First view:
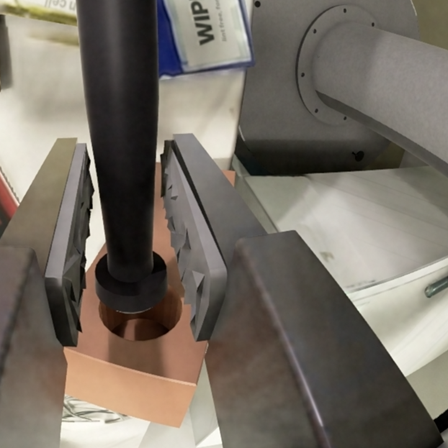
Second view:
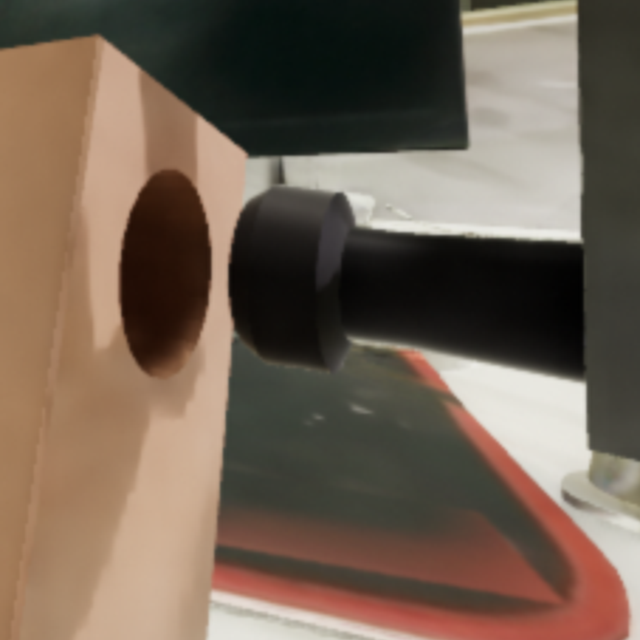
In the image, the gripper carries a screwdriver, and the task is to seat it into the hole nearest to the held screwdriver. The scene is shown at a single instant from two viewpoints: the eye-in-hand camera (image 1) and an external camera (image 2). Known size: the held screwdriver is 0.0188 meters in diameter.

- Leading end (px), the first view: (131, 290)
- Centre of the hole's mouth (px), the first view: (140, 306)
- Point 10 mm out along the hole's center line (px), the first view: (140, 284)
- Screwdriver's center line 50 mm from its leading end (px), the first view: (121, 108)
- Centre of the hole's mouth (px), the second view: (170, 271)
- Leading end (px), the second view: (254, 270)
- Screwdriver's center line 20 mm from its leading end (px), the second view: (486, 299)
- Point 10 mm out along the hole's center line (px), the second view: (260, 282)
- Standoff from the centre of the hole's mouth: 8.6 mm
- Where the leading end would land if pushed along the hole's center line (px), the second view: (179, 262)
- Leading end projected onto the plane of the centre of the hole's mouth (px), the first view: (132, 308)
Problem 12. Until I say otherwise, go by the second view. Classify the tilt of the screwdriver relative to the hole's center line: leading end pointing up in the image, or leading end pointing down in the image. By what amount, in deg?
Up, 1.2°
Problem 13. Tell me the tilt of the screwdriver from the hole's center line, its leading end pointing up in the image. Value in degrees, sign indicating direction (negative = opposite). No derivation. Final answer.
1.2
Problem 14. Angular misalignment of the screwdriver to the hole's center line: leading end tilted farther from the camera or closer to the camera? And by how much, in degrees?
Closer, 1.1°
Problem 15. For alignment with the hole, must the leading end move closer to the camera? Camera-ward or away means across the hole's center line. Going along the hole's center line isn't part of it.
Yes
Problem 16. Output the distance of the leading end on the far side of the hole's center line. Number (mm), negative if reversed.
2.1
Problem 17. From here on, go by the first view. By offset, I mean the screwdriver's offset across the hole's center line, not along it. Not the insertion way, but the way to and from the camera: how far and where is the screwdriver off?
0.7 mm too close to the camera
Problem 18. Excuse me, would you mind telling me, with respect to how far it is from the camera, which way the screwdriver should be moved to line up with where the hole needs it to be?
Farther from the camera
